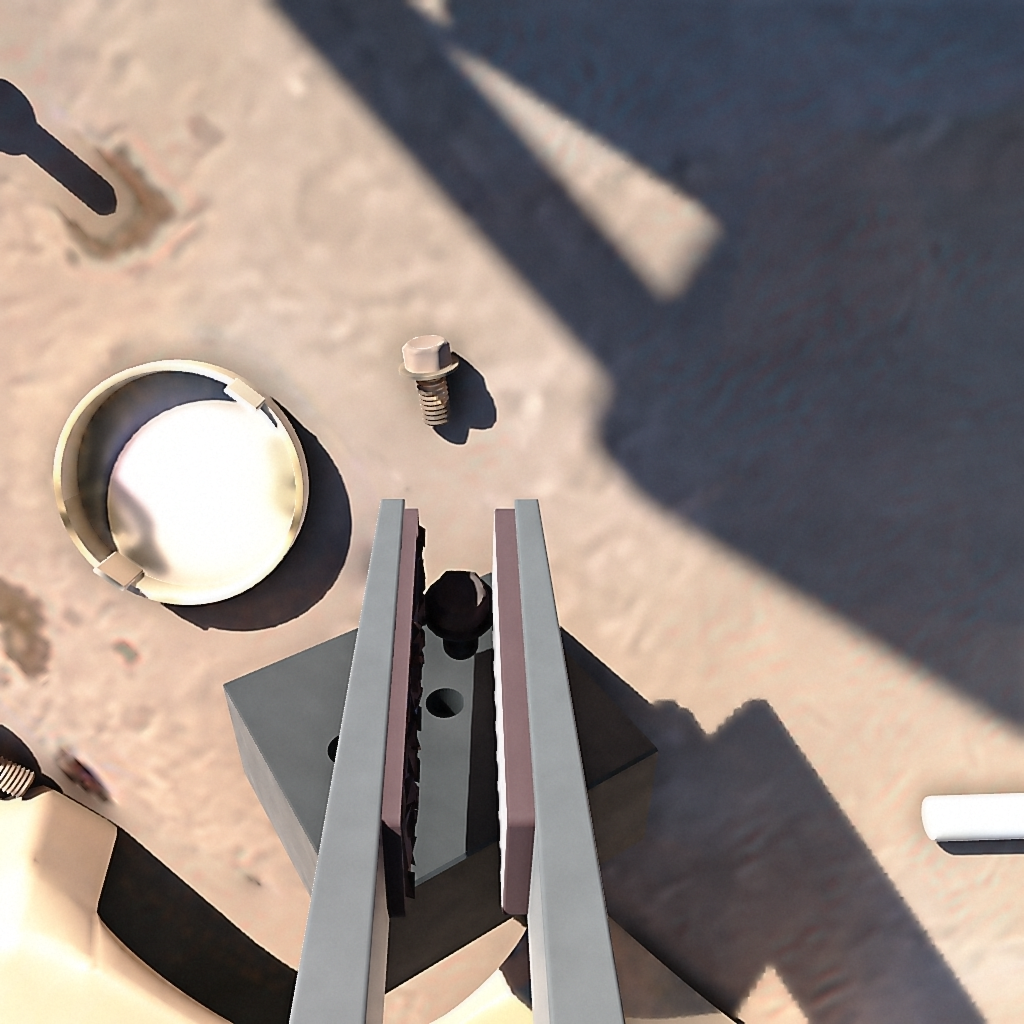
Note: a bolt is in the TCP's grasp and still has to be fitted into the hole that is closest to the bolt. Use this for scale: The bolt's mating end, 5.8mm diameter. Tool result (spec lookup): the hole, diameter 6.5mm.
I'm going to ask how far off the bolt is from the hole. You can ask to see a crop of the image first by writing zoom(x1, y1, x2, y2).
zoom(310, 430, 620, 740)
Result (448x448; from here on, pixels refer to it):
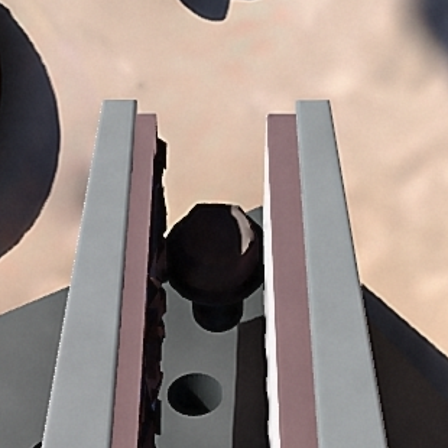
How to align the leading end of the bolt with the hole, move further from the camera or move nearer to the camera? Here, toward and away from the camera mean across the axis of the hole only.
Nearer
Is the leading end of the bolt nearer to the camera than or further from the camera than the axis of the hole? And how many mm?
3.2 mm further
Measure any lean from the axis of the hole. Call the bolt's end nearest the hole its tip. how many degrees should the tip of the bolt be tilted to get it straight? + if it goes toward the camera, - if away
+18.6°
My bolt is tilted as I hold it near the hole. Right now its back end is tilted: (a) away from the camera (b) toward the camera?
b
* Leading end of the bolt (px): [218, 311]
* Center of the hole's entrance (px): [195, 394]
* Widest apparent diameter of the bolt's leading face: 51 px
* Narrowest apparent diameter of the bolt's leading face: 46 px
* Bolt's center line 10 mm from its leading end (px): [216, 270]
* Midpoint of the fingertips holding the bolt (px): [216, 180]
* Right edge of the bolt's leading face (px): [243, 310]
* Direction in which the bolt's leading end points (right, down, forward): [-0.03, 0.55, 0.83]
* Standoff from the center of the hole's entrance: 10.2 mm
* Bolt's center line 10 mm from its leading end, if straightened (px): [216, 247]
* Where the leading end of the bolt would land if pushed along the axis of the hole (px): [219, 372]
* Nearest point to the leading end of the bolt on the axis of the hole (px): [192, 333]
